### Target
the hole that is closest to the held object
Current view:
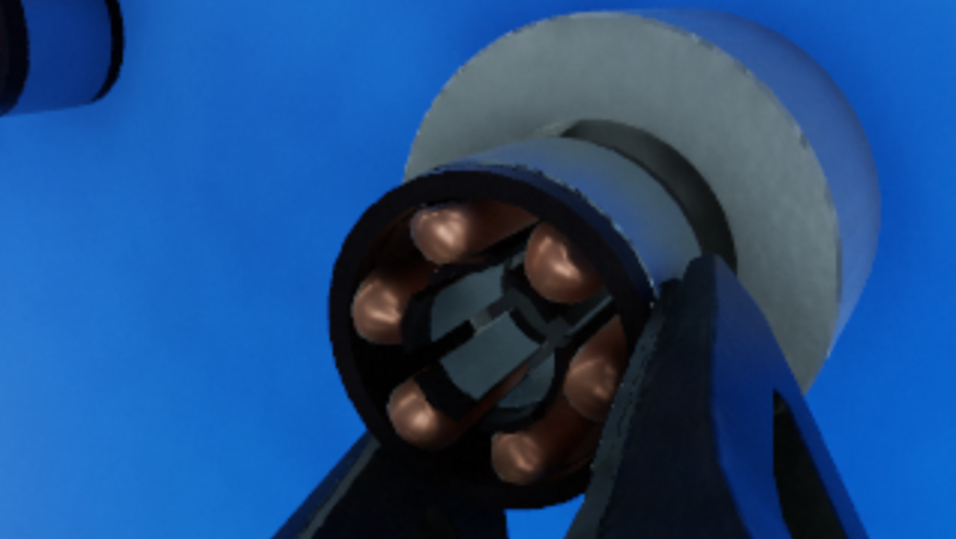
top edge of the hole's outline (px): (597, 118)
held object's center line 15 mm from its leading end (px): (518, 322)
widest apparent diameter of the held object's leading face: 290 px
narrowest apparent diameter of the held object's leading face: 259 px
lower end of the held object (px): (569, 284)
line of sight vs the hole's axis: 28 deg

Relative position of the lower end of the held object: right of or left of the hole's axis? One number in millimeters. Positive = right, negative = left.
0

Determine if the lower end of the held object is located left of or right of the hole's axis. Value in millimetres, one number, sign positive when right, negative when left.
0

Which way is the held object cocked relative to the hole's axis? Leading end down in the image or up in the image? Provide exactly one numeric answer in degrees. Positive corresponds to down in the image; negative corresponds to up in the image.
+1
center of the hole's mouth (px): (596, 266)
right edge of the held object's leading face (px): (712, 300)
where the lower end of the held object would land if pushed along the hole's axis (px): (594, 268)

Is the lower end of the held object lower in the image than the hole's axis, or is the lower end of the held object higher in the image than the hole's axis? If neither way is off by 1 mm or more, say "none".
none

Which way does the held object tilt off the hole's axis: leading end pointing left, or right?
left

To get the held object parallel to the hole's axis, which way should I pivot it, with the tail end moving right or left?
left
